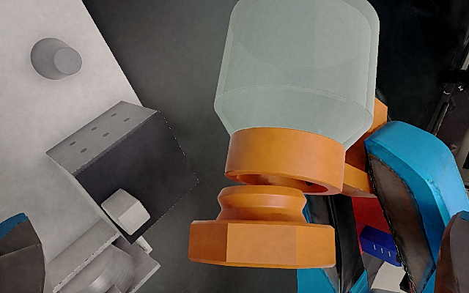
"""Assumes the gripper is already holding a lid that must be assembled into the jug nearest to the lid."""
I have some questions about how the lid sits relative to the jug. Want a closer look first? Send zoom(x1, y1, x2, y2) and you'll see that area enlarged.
zoom(200, 63, 430, 293)
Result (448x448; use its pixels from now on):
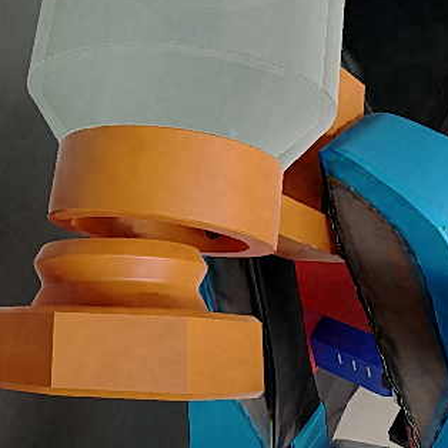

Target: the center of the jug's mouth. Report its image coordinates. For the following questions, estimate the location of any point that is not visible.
[158, 236]

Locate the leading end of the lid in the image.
[119, 250]

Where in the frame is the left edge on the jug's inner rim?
[70, 223]

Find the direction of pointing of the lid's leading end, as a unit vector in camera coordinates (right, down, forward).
[0.04, -0.96, 0.27]

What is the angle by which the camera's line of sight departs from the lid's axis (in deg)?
82

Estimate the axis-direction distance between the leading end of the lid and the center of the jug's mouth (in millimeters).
3.6

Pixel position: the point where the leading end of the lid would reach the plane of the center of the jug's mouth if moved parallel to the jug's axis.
[122, 230]

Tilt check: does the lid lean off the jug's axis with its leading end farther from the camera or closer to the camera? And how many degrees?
1° farther

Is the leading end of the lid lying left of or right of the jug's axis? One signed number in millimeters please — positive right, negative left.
-6.3

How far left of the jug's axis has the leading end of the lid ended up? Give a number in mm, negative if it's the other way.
6.3

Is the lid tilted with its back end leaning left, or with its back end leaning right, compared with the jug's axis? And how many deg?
7° right

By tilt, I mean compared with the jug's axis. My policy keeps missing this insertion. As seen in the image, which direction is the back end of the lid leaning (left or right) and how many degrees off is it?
Right, 7 degrees
